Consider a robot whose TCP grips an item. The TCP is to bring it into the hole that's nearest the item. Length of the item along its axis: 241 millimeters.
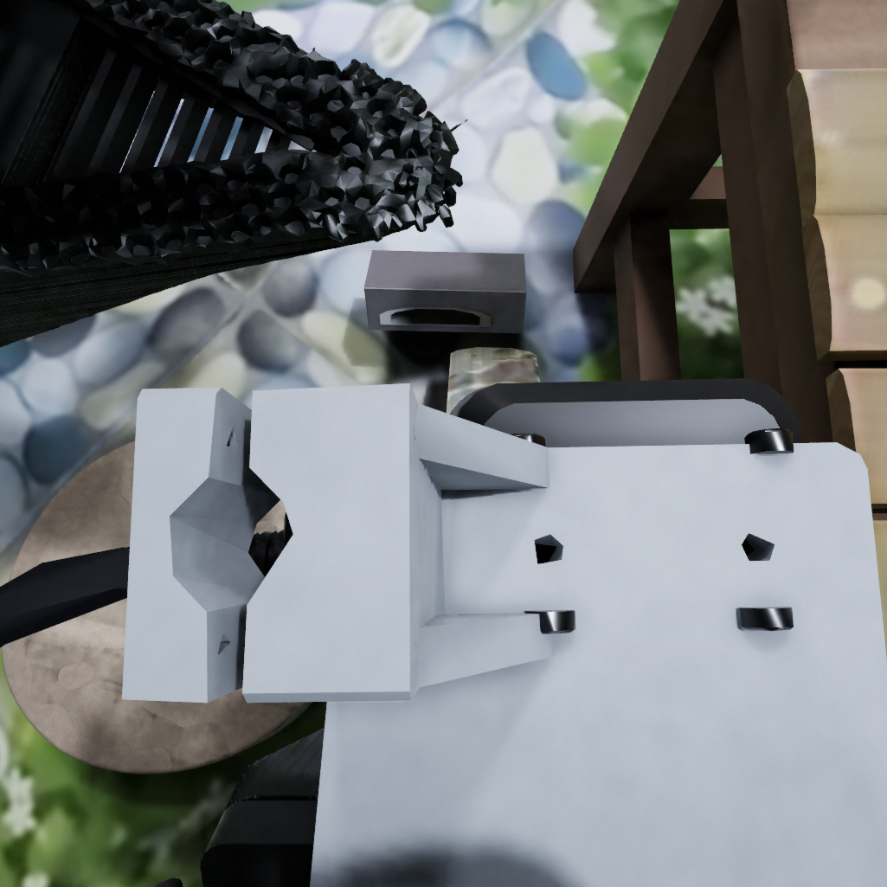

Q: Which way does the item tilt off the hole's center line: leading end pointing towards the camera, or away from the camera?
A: away
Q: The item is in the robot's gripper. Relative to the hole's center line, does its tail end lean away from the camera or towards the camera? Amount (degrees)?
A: towards, 11 degrees
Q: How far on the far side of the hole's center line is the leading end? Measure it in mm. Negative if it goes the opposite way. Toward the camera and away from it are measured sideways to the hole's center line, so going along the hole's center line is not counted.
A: 19
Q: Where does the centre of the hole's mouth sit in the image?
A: (435, 316)
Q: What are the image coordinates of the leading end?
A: (493, 354)
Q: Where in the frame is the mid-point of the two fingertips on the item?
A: (504, 694)
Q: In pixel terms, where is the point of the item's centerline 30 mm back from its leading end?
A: (494, 381)
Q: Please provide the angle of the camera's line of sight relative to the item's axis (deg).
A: 26 degrees
